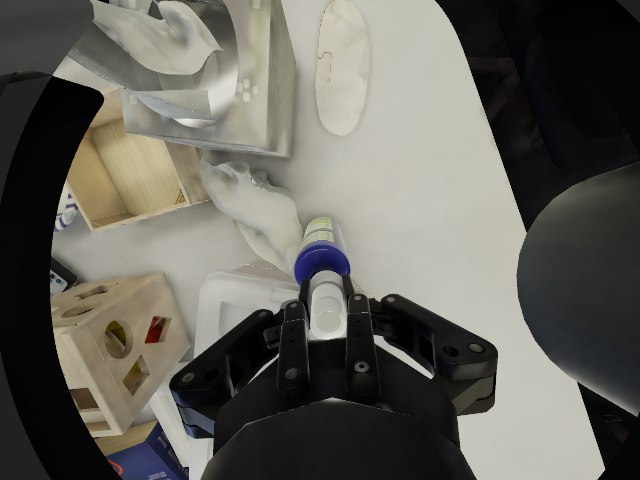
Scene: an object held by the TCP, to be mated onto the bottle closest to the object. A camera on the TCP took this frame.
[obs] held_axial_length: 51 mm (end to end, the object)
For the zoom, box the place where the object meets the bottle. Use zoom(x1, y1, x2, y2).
zoom(280, 260, 380, 360)
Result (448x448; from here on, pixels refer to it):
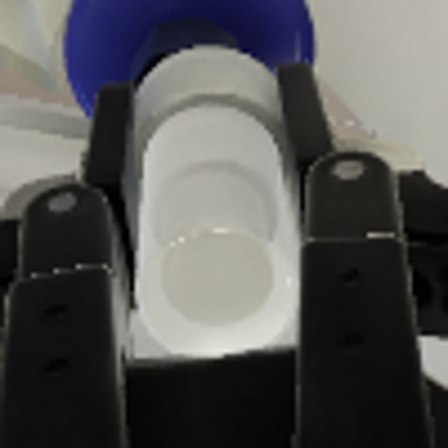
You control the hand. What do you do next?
Move the object 3.8 mm left and 1.7 mm closer to the camera. Then push it straight on.
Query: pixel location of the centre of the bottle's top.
(188, 101)
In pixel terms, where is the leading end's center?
(209, 117)
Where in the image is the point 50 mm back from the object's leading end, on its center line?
(217, 294)
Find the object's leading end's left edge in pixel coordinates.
(131, 117)
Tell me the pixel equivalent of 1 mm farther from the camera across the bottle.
5.0
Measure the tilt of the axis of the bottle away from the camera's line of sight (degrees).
27°
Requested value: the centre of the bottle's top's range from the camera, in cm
19.1 cm
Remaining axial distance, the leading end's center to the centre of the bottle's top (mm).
2.8 mm
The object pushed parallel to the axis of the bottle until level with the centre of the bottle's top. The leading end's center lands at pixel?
(209, 110)
